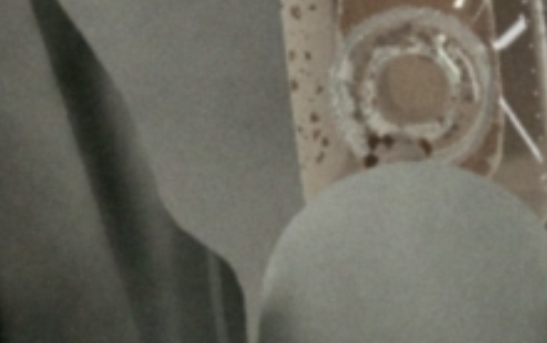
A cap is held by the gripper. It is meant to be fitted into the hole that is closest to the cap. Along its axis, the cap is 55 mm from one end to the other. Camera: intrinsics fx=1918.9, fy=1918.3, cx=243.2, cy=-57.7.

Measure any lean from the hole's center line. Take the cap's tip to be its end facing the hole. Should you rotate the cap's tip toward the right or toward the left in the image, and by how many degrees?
Toward the right, 6°

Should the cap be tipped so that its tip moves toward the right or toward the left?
Its tip should move toward the right.

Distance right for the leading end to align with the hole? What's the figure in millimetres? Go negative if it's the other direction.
-0.5

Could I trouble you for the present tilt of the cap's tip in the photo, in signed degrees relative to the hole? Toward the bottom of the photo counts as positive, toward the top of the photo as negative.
-9°

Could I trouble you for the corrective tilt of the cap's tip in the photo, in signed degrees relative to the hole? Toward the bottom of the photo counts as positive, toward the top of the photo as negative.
+9°

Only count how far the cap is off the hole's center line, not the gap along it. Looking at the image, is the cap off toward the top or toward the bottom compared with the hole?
It's off toward the bottom of the image.

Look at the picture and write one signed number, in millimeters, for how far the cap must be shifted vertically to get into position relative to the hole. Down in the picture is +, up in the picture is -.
-1.7 mm

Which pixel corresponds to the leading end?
(396, 159)

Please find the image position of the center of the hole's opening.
(408, 97)

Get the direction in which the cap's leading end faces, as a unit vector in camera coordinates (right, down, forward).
[0.04, -0.19, 0.98]

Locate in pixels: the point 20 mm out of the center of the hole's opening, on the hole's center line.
(385, 135)

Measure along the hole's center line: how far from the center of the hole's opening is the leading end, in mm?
Can't tell exactly when looking along the axis: about 10 to 25 mm. A side view would settle it.

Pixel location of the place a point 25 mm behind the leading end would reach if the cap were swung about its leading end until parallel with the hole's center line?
(356, 234)

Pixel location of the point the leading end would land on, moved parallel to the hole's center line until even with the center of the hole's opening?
(415, 122)
